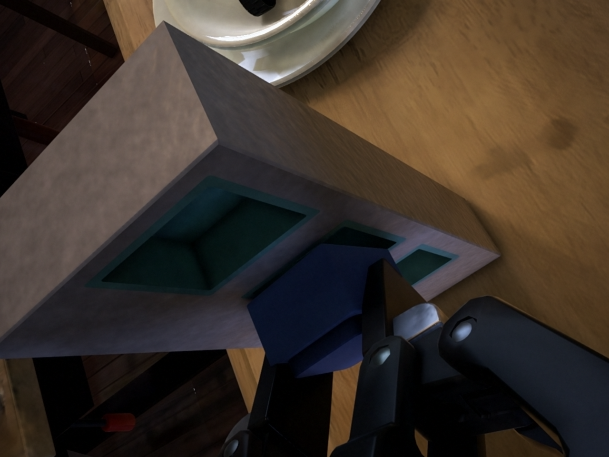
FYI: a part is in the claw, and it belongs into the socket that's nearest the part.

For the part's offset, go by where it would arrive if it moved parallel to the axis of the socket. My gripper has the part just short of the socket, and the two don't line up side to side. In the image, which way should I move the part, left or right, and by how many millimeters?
Right, 3.5 mm
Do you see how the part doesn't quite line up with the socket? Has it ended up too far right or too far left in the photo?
It's ended up too far left.
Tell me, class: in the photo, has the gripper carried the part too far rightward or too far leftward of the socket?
It has carried it too far leftward.
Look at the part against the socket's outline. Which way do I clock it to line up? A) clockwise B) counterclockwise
A
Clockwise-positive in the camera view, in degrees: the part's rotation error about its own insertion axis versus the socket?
-8.0°
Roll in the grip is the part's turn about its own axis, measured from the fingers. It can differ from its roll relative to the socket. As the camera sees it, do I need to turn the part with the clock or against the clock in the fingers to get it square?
with
